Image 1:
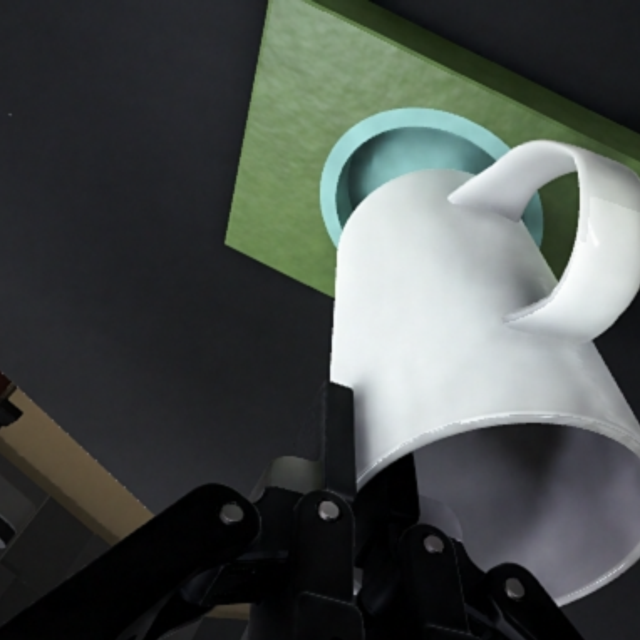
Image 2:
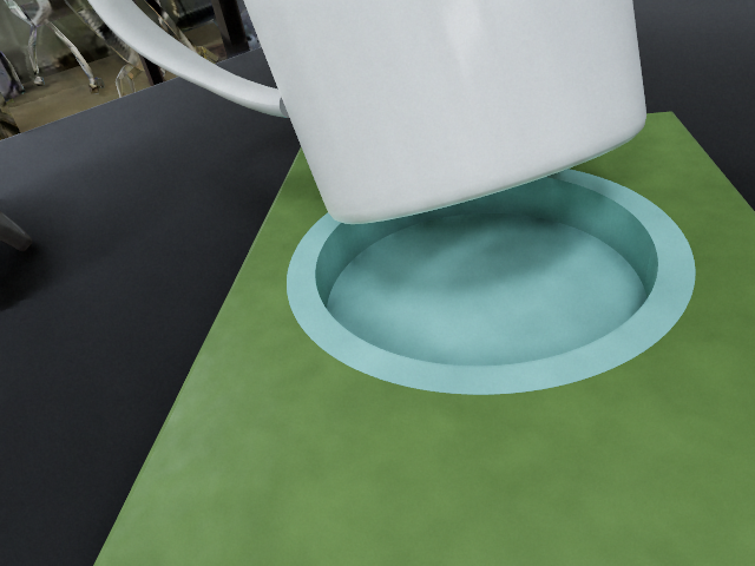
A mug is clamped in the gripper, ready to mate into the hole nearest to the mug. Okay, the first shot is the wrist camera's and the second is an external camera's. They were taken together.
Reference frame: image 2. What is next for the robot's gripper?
Tilt the mug's tail end 13° right and 21° to the near side, pivoting on its leading end. Shift the mug 7 mm to the near side. Then guide it straight in.
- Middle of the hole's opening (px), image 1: [426, 219]
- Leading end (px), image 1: [429, 253]
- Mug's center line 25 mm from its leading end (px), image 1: [438, 291]
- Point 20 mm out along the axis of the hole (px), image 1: [410, 249]
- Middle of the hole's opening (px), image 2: [476, 248]
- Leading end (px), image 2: [479, 175]
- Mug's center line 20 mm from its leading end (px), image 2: [455, 87]
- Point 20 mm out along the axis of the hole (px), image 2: [473, 171]
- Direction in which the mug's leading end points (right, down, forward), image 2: [0.31, 0.92, 0.24]
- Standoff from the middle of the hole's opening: 15 mm
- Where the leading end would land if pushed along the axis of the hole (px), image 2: [481, 232]
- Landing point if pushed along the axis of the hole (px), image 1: [440, 229]
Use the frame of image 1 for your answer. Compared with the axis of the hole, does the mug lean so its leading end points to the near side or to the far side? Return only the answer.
Far side
